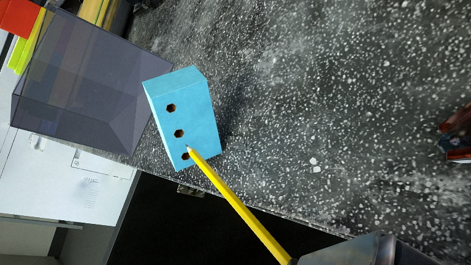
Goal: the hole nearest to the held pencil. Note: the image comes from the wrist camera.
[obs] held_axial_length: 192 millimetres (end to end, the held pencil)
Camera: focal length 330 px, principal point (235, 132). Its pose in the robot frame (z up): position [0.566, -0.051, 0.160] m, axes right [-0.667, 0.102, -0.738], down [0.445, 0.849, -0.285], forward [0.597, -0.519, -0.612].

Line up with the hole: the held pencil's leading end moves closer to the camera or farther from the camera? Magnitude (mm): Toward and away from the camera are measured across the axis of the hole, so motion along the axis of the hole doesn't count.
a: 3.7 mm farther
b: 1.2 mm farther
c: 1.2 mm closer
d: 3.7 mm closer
d

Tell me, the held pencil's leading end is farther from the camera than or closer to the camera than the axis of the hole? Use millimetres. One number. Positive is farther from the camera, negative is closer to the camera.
3.7

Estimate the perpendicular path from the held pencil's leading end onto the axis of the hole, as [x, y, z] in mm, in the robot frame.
[-1.7, -1.0, 3.2]

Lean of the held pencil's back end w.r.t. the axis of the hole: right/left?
right

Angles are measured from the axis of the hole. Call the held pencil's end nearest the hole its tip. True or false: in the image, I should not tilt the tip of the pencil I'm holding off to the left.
True

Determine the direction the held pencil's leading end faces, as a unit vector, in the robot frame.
[0.58, -0.81, 0.06]
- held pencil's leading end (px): (185, 144)
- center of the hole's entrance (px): (178, 133)
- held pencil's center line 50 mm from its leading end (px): (212, 175)
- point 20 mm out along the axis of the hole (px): (186, 145)
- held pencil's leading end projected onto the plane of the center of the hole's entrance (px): (180, 136)
